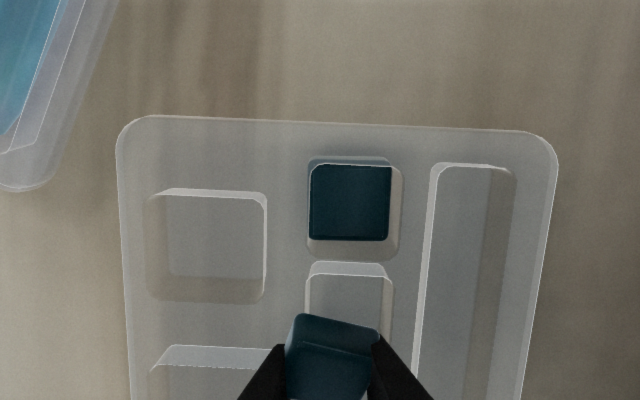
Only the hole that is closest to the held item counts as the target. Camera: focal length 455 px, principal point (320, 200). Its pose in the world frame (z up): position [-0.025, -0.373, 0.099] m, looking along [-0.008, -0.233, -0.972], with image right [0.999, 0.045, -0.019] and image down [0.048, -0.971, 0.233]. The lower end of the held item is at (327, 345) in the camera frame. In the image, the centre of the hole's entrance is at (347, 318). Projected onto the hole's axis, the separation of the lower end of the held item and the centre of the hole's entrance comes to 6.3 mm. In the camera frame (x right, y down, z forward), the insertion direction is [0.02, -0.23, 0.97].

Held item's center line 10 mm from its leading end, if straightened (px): (327, 369)

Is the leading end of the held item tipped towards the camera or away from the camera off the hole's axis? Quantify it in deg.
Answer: Towards, 19°

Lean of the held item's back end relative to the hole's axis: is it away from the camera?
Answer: Yes

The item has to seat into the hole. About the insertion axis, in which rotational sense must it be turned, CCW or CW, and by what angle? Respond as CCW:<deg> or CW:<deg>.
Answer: CCW:13

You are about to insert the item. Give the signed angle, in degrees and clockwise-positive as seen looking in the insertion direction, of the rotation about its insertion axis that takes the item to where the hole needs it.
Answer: -13°

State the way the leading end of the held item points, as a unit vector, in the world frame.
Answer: [0.00, 0.32, -0.95]
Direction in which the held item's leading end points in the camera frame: [0.03, -0.53, 0.85]
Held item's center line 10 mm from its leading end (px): (326, 381)
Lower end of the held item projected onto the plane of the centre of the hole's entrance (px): (327, 331)

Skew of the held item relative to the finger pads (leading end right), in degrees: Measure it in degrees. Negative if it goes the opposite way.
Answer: 2

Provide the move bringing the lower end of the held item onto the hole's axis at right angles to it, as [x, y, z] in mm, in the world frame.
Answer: [4.9, 3.9, 0.0]

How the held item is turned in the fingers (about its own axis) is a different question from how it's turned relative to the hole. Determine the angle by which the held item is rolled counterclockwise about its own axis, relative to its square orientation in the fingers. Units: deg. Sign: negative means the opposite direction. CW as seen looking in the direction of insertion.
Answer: -17

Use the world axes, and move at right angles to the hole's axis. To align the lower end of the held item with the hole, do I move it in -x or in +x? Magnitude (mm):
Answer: +x, 5 mm

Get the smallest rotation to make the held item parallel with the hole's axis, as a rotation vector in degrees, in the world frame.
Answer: [-19, 0, 0]

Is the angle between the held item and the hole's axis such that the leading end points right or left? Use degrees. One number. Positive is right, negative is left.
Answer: 2

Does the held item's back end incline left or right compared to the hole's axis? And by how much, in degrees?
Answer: Left, 2°
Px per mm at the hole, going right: 4.0

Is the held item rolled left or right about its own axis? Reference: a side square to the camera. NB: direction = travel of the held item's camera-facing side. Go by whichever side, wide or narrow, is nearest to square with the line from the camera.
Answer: Right

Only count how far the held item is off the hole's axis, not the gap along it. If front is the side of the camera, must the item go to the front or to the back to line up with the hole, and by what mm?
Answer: To the front, 3 mm.

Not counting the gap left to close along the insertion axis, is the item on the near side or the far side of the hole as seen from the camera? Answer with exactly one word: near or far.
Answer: far
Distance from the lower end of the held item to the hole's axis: 6 mm
